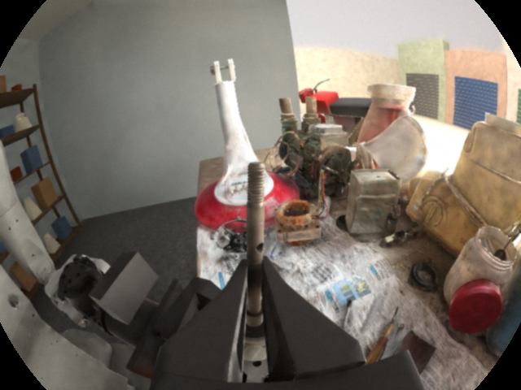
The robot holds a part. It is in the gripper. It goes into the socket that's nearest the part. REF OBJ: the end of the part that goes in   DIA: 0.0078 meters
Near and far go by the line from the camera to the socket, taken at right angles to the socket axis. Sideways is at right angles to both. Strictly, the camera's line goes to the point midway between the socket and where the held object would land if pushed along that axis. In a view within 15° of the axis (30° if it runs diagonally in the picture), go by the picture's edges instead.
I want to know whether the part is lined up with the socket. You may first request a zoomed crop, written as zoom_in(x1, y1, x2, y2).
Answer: zoom_in(200, 290, 300, 390)
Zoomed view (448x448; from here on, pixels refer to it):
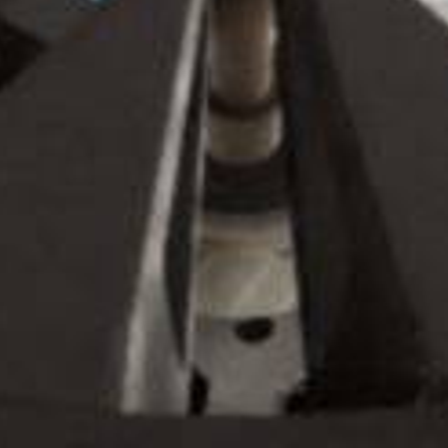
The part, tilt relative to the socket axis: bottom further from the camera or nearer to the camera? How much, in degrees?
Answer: 5.0° nearer
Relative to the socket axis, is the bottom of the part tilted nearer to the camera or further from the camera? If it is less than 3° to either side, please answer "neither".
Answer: nearer
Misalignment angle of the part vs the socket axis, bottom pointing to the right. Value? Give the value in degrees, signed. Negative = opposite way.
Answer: -12.9
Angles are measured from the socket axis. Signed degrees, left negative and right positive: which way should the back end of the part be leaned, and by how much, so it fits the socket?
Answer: -12.9°
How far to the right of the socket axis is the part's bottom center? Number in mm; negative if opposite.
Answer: 0
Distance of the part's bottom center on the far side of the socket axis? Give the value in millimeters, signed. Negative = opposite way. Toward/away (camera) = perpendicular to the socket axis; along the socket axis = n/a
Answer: +5
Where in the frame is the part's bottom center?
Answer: [238, 306]
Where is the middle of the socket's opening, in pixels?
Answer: [253, 326]
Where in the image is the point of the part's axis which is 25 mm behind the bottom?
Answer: [239, 253]
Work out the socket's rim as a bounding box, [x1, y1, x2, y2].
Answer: [233, 308, 273, 343]
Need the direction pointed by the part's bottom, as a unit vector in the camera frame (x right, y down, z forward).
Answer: [-0.03, 0.95, 0.30]
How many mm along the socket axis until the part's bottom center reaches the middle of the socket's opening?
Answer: Hard to tell from this far: probably 0 to 15 mm. A closer look would settle it.
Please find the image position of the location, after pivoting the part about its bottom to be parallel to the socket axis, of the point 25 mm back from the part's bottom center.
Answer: [217, 275]
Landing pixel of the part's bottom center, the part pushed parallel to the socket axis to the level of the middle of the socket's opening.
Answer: [240, 309]
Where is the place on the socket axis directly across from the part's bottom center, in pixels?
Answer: [251, 323]
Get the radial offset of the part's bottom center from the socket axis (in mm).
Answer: 5
